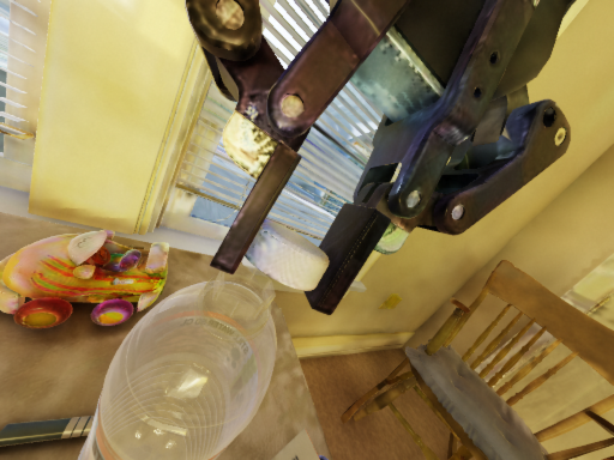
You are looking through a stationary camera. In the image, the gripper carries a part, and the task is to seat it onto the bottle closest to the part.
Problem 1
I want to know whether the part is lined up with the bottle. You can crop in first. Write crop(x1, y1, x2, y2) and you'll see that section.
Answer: crop(180, 190, 400, 410)
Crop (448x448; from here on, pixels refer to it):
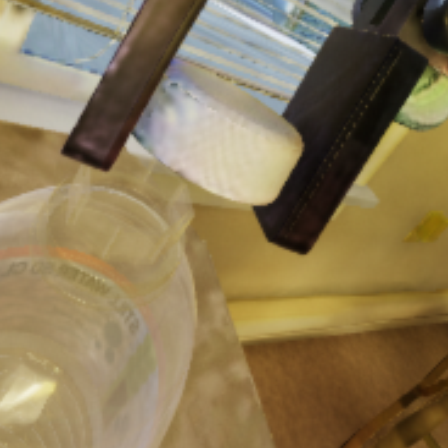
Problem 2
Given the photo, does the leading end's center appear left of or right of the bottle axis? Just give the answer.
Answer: right
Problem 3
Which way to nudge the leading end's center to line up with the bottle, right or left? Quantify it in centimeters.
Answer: 0.61 cm left
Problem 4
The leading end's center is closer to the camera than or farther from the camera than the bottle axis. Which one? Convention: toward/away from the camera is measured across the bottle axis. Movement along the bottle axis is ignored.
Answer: closer
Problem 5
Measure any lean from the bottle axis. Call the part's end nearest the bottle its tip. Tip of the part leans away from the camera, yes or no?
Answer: No
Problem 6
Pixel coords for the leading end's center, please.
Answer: [202, 150]
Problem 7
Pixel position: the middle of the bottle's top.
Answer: [140, 188]
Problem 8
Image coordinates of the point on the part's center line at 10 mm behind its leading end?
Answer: [232, 100]
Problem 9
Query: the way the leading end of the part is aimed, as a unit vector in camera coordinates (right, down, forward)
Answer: [-0.51, 0.86, 0.08]
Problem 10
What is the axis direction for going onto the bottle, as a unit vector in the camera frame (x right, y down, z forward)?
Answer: [-0.52, 0.81, 0.27]
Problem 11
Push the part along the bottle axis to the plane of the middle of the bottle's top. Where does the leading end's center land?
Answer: [157, 222]
